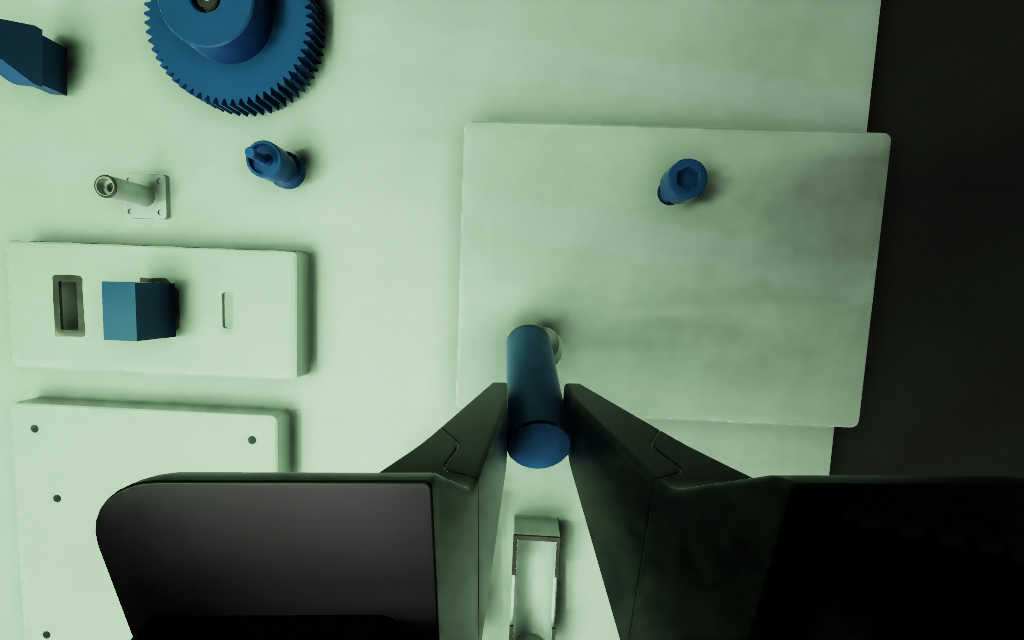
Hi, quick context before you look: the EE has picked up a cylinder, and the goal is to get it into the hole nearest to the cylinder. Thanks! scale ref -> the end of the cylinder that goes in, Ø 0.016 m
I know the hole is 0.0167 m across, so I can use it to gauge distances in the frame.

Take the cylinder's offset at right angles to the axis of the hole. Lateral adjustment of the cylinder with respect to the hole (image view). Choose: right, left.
Right

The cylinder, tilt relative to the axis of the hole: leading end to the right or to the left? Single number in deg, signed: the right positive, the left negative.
-2

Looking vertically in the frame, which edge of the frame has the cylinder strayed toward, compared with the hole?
The top edge

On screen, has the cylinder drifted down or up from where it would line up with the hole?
Up

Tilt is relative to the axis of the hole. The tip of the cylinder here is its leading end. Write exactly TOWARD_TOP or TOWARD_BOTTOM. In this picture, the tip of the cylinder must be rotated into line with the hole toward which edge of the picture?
TOWARD_BOTTOM

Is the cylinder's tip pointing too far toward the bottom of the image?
No

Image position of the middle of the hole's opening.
x=540, y=348

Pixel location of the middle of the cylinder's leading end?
x=528, y=343

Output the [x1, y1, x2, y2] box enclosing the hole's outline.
[517, 326, 562, 370]

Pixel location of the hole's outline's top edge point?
x=540, y=326

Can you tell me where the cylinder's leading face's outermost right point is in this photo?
x=550, y=343

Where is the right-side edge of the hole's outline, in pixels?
x=562, y=348

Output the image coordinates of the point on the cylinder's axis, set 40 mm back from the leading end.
x=536, y=419

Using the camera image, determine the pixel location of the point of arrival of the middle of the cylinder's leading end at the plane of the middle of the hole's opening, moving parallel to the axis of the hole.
x=528, y=341

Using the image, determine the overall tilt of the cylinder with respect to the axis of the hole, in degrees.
23°
